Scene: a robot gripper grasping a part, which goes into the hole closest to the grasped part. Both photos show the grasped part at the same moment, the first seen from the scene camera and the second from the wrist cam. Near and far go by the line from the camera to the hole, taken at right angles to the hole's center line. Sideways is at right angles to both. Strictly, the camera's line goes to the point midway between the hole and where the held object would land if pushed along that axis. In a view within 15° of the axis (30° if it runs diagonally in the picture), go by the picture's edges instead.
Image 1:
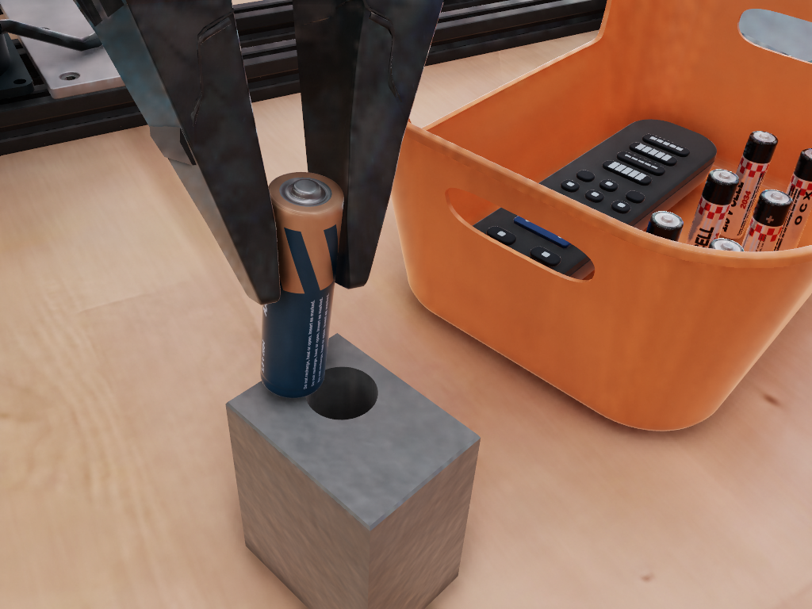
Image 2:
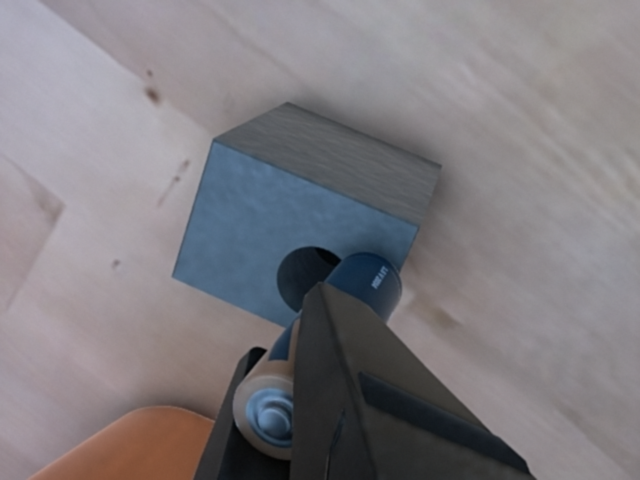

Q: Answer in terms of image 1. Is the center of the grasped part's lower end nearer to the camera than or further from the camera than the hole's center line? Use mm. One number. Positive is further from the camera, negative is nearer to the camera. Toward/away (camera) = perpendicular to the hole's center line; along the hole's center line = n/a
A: 4.5

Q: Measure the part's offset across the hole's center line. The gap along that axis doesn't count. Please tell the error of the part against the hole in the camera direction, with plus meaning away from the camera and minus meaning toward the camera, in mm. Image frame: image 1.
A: +4.5 mm

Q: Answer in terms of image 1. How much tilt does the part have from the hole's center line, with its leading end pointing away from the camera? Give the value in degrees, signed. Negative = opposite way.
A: 1.1

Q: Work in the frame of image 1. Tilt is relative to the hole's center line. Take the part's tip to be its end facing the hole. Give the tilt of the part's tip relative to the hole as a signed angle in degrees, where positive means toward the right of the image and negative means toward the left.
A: -5.3°

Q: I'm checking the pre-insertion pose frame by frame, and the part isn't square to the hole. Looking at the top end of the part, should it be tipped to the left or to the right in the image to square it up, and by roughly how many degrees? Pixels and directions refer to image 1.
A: To the left, about 5.3°
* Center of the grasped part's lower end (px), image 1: (292, 375)
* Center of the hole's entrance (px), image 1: (341, 392)
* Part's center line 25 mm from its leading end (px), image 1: (298, 290)
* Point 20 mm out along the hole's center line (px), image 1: (341, 325)
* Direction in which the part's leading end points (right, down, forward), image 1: [-0.14, 0.75, 0.65]
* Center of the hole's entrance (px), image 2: (313, 283)
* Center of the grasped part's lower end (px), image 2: (368, 283)
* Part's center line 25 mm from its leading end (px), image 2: (330, 340)
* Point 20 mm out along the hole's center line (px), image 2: (287, 323)
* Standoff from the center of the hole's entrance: 1.3 mm
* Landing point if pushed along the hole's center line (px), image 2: (369, 281)
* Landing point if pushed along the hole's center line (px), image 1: (292, 379)
